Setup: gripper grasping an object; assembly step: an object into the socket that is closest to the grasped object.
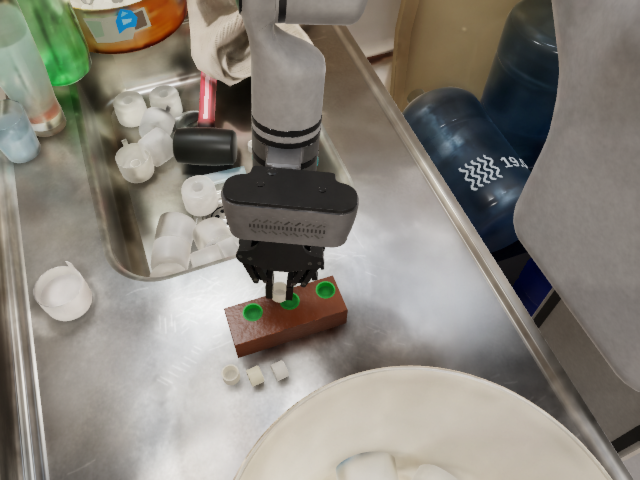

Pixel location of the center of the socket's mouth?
[289, 300]
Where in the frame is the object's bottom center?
[279, 296]
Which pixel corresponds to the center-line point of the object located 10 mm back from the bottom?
[279, 290]
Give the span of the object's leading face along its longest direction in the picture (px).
17 px
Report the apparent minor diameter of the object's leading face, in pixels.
14 px
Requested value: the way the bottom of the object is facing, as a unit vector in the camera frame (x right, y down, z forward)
[-0.07, 0.65, 0.75]
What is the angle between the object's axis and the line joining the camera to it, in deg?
35°
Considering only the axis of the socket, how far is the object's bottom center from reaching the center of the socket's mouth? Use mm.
10.4 mm
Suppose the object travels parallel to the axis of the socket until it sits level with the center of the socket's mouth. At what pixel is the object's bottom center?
[279, 300]
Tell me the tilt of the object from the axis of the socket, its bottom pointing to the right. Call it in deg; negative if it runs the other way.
-4
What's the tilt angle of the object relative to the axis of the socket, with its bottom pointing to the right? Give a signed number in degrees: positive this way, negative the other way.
-4
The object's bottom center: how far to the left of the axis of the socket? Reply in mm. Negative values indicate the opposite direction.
10.8
